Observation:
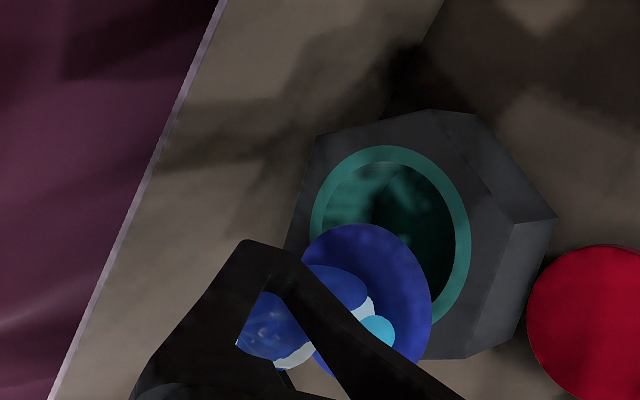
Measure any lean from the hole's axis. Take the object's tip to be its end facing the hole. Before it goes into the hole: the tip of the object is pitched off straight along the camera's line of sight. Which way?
Toward the lens
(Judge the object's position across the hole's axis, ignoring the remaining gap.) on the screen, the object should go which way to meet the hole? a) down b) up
b
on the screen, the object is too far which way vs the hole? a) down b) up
a
